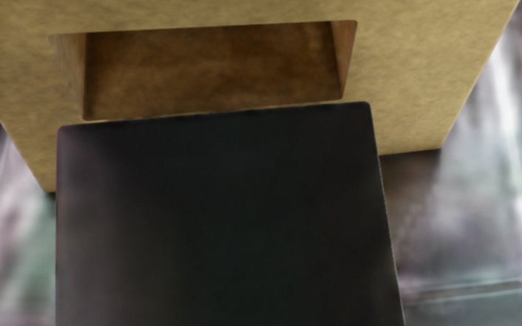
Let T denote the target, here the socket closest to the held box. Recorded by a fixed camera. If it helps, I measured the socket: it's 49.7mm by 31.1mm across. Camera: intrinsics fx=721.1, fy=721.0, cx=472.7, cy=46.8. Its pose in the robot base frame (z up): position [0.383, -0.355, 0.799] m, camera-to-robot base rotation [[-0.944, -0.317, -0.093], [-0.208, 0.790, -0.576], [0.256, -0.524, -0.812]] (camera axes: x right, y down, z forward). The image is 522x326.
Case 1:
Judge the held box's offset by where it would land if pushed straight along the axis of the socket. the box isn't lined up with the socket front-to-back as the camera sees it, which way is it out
back, away from the camera
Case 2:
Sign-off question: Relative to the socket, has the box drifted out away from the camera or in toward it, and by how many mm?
Out away from the camera, 1.7 mm
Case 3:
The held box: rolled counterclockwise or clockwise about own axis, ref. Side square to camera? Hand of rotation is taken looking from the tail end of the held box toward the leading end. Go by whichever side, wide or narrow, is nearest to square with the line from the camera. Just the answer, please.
Clockwise
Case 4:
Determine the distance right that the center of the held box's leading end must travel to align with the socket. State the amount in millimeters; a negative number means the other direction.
-0.5
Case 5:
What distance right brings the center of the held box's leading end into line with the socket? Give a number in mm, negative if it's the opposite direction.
-0.5
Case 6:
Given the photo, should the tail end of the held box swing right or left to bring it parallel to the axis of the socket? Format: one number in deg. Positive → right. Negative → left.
-1
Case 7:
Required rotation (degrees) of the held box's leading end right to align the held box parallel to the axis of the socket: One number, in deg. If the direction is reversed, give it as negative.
1
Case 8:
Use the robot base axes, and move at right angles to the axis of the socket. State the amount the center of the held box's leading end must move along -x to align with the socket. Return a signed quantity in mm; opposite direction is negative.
-0.5
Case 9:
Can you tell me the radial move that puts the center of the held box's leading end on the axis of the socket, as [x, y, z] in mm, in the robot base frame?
[0.5, 0.2, 1.7]
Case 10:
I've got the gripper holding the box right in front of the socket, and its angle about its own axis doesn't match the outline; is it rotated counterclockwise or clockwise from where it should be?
It's rotated 2° clockwise from where it should be.
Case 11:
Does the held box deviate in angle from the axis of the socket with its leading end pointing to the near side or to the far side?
Near side
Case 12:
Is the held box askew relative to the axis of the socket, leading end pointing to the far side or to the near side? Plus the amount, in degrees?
Near side, 4 degrees
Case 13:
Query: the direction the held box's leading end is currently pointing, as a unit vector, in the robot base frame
[0.45, -0.89, 0.07]
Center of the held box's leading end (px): (224, 140)
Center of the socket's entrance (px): (217, 72)
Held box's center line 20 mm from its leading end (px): (233, 252)
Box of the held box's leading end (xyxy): [55, 95, 372, 183]
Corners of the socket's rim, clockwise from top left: (46, 34), (360, 19), (341, 99), (82, 121)
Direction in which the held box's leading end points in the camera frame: [-0.22, -0.88, 0.41]
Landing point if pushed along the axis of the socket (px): (220, 76)
